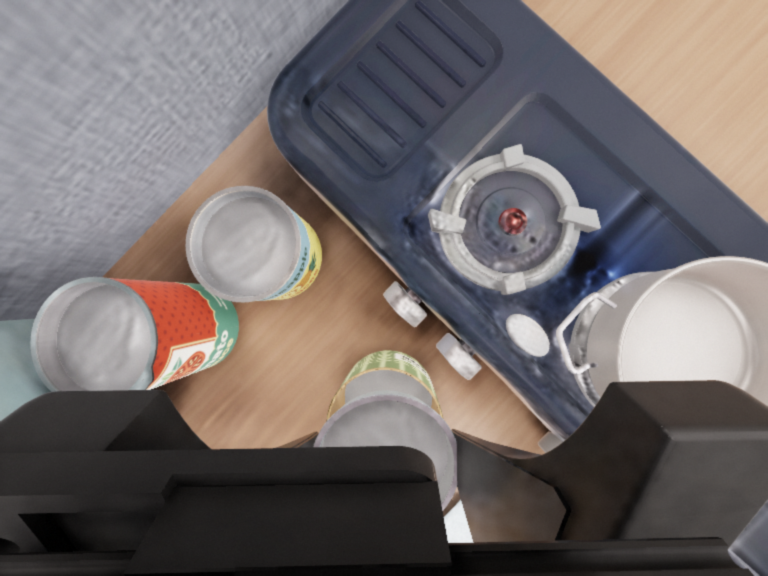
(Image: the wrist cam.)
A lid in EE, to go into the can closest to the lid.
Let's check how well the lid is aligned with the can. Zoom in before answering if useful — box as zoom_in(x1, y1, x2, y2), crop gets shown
zoom_in(280, 320, 520, 560)
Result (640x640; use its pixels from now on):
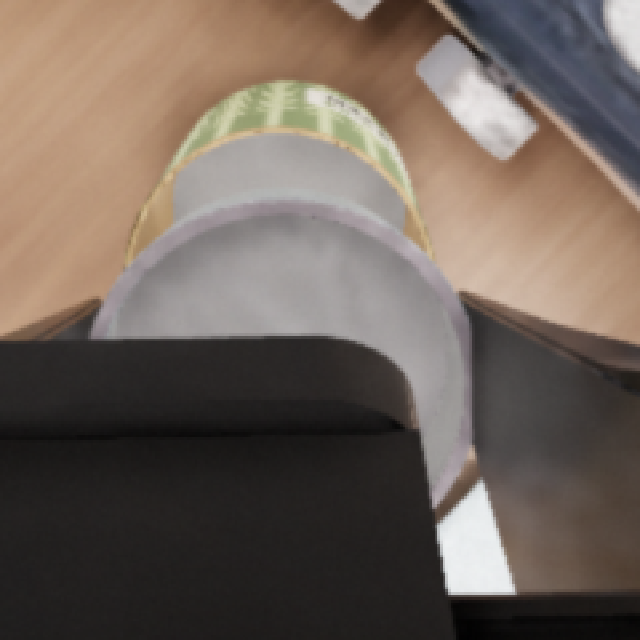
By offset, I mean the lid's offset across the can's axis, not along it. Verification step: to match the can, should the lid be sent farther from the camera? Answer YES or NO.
NO
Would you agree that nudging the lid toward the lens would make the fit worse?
No
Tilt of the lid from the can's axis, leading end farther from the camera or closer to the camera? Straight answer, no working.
Closer
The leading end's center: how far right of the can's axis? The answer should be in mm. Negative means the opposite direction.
1.3
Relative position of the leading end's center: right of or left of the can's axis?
Right
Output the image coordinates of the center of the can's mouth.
(279, 284)
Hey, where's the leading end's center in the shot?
(281, 351)
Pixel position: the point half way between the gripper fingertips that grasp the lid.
(273, 315)
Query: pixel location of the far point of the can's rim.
(266, 436)
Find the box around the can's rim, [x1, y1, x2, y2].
[130, 134, 429, 435]
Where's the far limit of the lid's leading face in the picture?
(267, 511)
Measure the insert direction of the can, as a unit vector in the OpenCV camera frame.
[0.04, 0.02, 1.00]
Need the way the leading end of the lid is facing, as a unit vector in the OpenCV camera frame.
[-0.02, -0.08, 1.00]
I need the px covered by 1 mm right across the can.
5.0
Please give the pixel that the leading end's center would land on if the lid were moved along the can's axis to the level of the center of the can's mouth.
(285, 292)
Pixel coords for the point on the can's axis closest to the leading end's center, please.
(274, 342)
